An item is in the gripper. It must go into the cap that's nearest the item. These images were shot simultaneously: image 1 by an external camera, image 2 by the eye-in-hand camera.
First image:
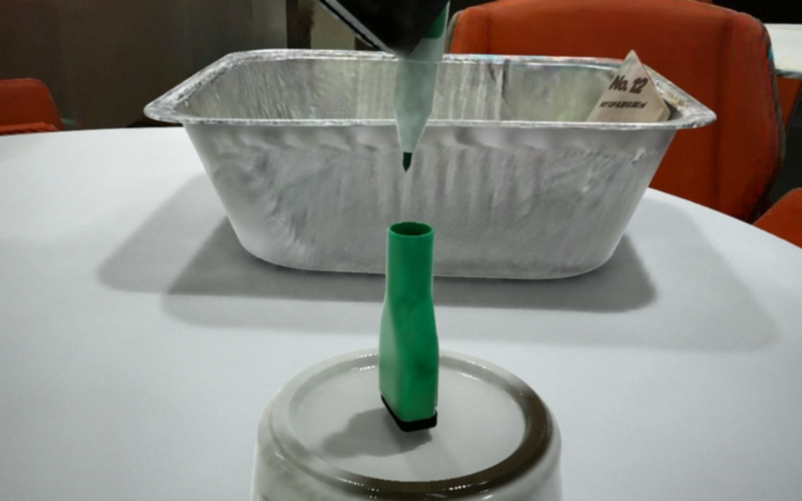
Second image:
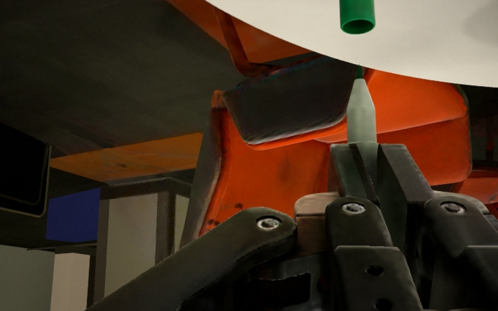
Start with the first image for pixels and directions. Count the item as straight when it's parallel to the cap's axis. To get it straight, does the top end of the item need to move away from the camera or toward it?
Toward

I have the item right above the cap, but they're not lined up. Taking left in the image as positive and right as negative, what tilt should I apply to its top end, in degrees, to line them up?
4.8°

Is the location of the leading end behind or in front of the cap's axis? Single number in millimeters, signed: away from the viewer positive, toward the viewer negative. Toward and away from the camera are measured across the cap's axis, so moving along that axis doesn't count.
-1.3

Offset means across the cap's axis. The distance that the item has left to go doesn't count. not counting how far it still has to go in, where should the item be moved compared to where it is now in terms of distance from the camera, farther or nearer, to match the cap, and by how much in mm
farther, 1.3 mm

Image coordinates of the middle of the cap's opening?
(410, 228)

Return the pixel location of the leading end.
(405, 173)

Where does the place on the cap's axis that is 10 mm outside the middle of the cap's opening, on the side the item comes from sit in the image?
(411, 186)

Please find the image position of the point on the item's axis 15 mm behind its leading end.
(413, 105)

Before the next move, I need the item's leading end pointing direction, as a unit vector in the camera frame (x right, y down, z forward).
[-0.11, 0.94, 0.31]

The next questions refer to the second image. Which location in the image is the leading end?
(358, 63)

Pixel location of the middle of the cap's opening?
(357, 26)

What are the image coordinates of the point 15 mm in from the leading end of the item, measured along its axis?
(360, 112)

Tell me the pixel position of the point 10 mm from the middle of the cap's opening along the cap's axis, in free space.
(359, 56)

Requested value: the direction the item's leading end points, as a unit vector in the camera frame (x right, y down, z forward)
[0.00, -0.98, 0.18]

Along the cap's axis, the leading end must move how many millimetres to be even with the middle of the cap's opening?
13.3 mm

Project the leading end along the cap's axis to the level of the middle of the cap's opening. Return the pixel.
(357, 24)

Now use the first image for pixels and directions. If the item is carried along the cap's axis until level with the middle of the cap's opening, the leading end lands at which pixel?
(404, 230)
